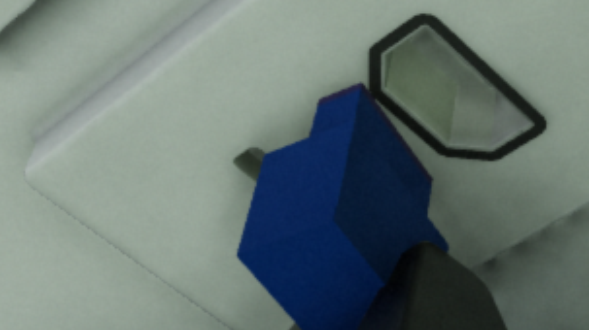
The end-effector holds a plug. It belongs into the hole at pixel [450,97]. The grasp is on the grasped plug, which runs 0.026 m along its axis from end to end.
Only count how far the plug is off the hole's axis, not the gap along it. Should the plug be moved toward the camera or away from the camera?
toward the camera

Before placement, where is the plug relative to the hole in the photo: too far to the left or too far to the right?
It's too far to the left.

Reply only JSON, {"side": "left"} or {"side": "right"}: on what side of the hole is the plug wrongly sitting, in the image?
{"side": "left"}

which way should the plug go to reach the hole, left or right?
right
